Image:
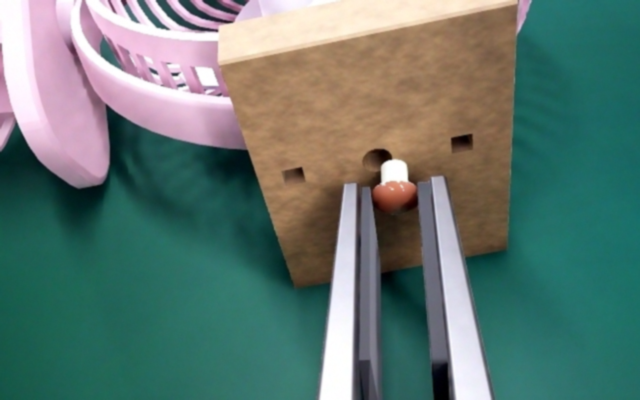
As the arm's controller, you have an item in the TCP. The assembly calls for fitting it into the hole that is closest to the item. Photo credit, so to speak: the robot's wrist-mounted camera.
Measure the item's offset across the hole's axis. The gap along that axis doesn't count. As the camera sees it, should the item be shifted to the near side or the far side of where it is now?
the near side
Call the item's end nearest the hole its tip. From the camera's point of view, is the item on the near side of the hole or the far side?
The far side.
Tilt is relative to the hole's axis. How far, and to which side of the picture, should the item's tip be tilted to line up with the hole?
9° to the left
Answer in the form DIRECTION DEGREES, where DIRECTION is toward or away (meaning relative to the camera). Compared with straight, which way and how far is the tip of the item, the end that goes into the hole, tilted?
toward 7
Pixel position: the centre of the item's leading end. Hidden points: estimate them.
(394, 168)
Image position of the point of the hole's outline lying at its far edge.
(380, 171)
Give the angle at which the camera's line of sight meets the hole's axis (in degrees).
42°
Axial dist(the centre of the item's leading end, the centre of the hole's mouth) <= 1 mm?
Yes
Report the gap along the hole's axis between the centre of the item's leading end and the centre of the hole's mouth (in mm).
0.9 mm
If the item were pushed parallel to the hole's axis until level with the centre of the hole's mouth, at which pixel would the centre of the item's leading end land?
(393, 165)
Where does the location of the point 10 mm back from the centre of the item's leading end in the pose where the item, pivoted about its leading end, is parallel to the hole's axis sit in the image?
(401, 195)
